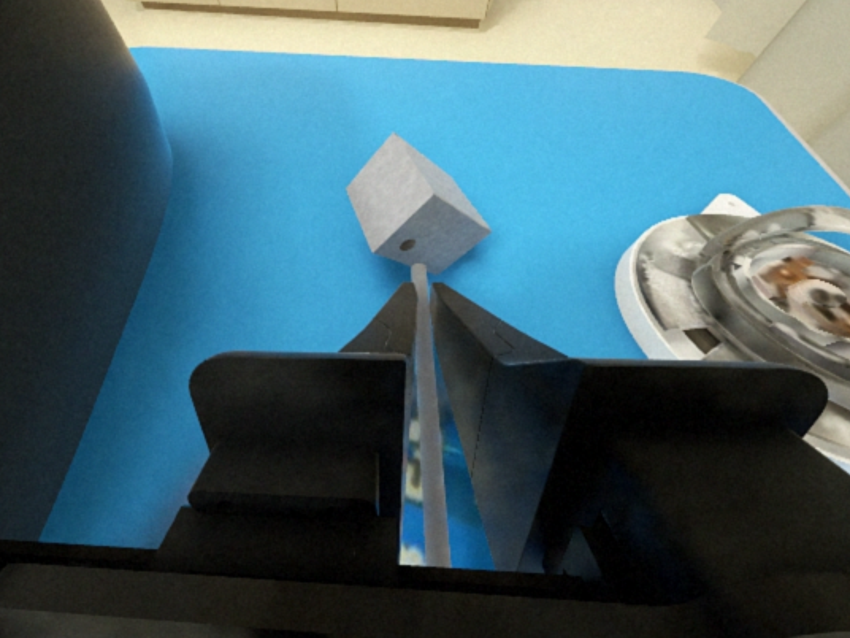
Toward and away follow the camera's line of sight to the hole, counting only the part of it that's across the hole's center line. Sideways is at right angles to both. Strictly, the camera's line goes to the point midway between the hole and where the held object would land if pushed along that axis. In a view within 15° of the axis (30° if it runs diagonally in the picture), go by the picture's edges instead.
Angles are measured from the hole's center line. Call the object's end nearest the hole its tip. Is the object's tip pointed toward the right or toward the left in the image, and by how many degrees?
Toward the right, 19°
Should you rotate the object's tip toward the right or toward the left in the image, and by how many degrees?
Toward the left, 19°
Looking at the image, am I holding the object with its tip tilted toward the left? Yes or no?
No
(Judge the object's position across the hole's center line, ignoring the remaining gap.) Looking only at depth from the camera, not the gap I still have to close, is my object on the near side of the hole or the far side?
It's on the far side.
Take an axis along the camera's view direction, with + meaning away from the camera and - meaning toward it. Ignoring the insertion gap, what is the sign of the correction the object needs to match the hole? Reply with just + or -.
-
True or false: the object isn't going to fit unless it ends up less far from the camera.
True
